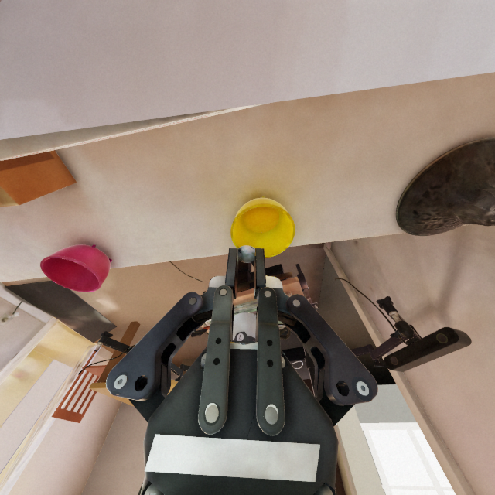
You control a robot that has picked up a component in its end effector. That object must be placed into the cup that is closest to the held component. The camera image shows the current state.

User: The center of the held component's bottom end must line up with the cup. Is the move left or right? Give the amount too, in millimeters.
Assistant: 14.7 mm right
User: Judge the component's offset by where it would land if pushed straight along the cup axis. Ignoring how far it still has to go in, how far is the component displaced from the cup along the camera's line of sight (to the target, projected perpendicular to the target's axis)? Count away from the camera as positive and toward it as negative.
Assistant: +9.8 mm
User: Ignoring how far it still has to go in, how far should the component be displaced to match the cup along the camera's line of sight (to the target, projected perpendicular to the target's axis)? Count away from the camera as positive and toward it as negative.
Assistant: -9.8 mm
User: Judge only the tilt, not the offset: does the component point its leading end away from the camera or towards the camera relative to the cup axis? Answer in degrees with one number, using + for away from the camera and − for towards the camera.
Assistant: -3.6
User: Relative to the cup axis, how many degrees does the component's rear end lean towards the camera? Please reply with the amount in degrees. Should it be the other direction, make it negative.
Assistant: -3.6
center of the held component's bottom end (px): [246, 251]
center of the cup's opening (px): [262, 234]
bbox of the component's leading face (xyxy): [237, 244, 256, 258]
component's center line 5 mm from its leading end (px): [246, 255]
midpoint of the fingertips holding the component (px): [246, 255]
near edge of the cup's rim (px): [262, 206]
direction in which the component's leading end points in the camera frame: [0.02, -0.67, 0.74]
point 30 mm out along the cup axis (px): [264, 256]
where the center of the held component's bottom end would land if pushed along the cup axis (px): [247, 243]
